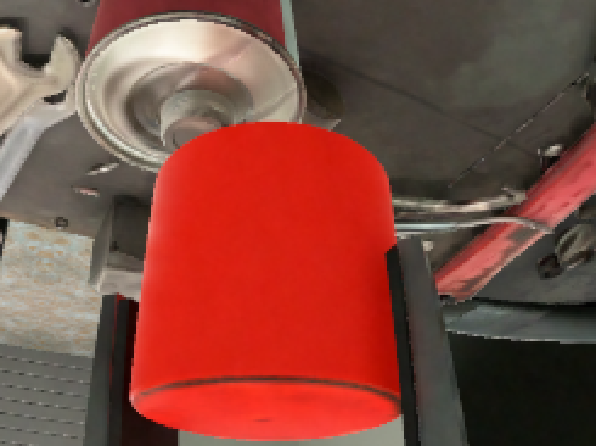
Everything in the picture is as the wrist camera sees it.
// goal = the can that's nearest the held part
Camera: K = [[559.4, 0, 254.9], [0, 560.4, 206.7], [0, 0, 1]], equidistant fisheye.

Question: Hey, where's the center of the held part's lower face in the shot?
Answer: [272, 202]

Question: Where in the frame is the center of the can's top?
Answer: [197, 139]

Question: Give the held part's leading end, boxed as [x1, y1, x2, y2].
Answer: [154, 121, 389, 259]

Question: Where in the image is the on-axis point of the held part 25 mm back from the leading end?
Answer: [271, 297]

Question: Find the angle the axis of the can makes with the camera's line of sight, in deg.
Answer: 49

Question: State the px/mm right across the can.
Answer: 3.4

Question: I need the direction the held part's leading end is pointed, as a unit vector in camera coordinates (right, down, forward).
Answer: [0.02, -0.82, 0.57]

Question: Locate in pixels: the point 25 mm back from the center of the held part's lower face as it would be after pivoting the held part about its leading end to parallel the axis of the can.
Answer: [278, 298]

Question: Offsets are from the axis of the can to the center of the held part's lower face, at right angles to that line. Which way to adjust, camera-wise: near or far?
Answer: Far.

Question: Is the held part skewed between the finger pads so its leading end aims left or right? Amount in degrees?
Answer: 0°

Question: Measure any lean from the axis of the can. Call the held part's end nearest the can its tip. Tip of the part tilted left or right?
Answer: Right

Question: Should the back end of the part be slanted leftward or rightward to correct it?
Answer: It should be slanted rightward.
